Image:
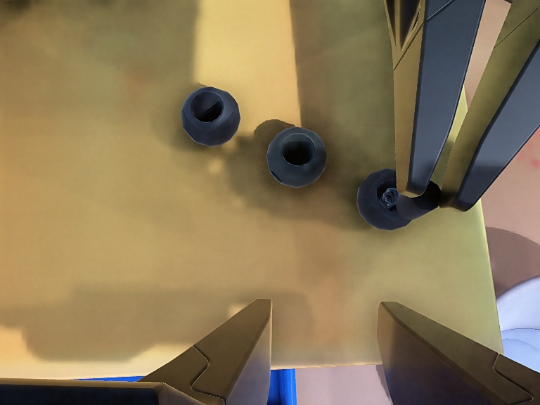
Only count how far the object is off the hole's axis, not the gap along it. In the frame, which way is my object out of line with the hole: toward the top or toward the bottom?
bottom

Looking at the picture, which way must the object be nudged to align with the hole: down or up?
Up

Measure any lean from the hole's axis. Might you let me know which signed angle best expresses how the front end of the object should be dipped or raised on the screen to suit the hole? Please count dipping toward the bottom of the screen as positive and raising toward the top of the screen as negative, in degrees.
-2°

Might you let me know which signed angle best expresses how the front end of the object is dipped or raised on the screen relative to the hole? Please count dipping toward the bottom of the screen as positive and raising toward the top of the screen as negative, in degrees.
+2°

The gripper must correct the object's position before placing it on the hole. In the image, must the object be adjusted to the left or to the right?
To the left

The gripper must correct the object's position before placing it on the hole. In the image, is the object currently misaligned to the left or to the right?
To the right

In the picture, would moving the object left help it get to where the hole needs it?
Yes
